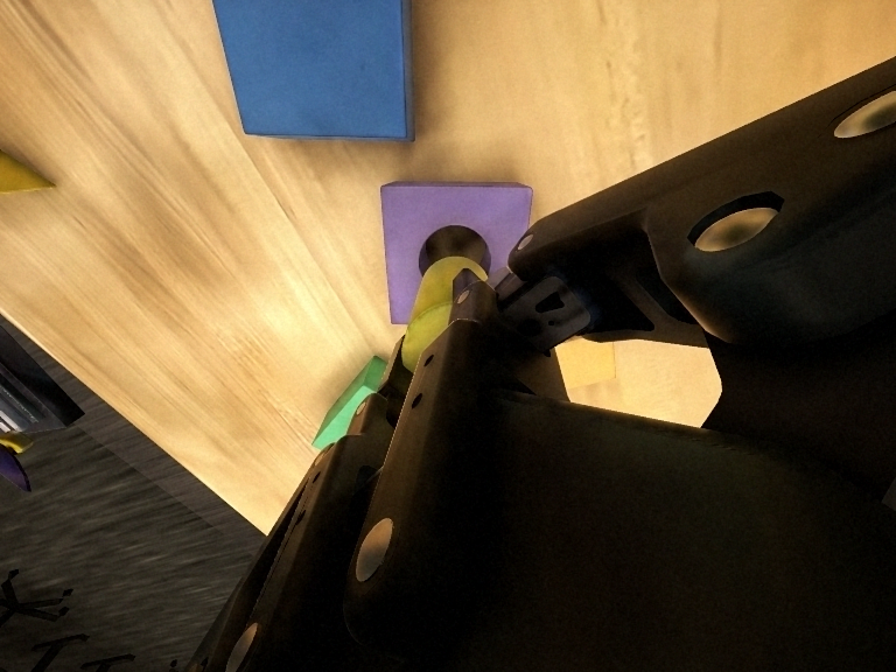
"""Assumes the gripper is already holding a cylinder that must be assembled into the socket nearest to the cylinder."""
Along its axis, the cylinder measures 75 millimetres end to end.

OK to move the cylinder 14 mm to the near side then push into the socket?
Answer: Not yet. Swing the cylinder's tail end 4 degrees to the far side, pivoting on its leading end. Then make that move, and push it straight in.
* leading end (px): (455, 291)
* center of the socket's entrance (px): (454, 262)
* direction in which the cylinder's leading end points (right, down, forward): [0.02, -0.42, 0.91]
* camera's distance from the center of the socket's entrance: 17.9 cm
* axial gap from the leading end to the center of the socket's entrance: 6 mm
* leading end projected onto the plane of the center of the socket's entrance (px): (455, 287)
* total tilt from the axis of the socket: 4 degrees
